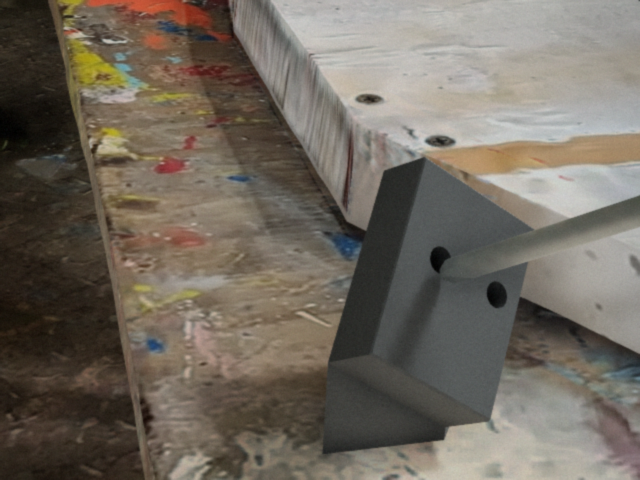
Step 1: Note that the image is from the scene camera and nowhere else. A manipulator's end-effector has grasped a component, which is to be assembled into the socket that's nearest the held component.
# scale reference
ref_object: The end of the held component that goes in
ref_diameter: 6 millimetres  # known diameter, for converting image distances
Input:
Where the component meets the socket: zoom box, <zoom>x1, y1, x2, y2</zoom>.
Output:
<zoom>400, 180, 550, 330</zoom>
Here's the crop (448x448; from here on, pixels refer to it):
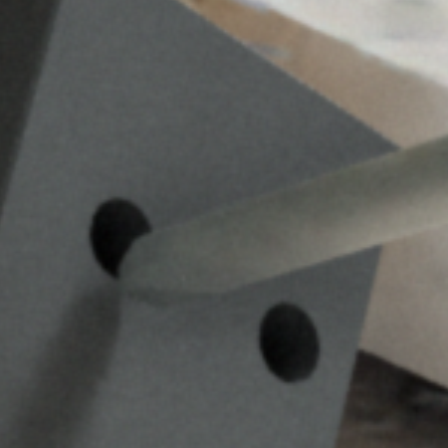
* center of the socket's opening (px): (122, 239)
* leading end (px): (125, 281)
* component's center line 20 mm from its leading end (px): (288, 229)
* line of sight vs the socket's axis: 43°
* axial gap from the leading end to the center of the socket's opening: 2 mm
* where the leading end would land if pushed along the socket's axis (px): (112, 284)
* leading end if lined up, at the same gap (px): (134, 236)
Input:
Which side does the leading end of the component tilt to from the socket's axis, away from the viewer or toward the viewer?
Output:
away
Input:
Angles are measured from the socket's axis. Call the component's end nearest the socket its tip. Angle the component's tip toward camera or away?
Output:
toward
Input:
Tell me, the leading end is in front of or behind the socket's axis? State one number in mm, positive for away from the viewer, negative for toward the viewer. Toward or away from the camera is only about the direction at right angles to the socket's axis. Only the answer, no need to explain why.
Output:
-2
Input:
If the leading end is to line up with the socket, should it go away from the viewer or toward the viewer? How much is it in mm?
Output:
2 mm away
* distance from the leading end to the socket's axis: 4 mm
